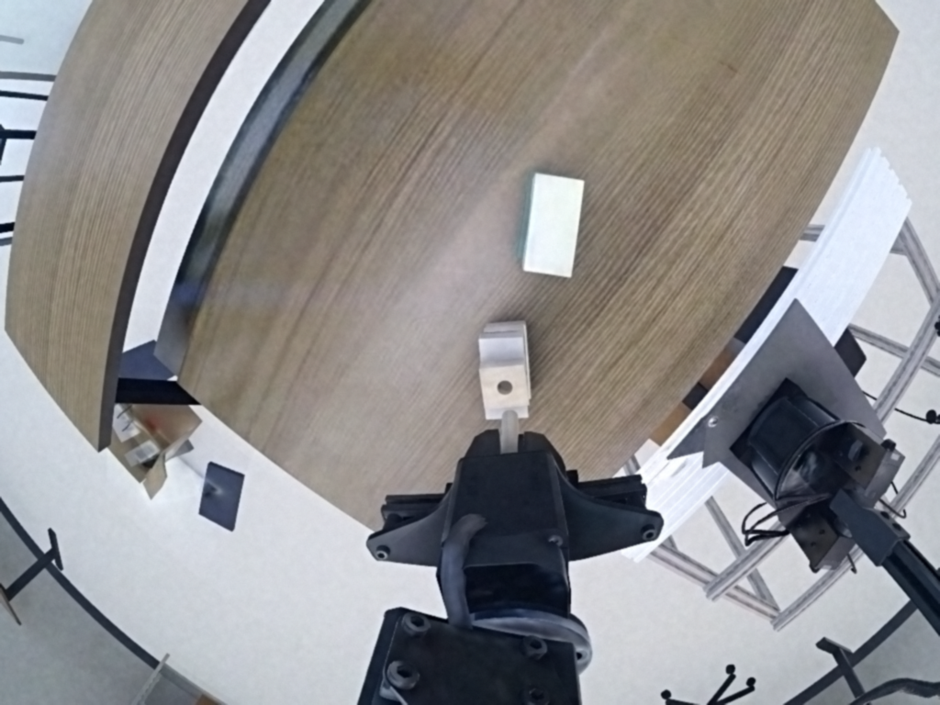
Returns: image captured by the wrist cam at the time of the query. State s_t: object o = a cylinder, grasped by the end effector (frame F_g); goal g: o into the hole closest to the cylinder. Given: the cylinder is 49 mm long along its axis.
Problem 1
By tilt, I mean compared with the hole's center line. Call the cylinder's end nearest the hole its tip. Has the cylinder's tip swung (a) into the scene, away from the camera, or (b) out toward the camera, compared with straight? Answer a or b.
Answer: b
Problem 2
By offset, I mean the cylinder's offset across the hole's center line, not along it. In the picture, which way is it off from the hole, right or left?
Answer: right
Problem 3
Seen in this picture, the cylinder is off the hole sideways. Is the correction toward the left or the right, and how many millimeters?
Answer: Toward the left, 3.5 mm
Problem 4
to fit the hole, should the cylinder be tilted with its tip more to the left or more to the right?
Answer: right
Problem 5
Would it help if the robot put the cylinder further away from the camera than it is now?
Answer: Yes
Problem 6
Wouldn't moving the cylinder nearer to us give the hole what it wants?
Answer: No
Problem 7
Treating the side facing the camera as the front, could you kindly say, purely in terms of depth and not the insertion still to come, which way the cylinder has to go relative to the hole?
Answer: Toward the back
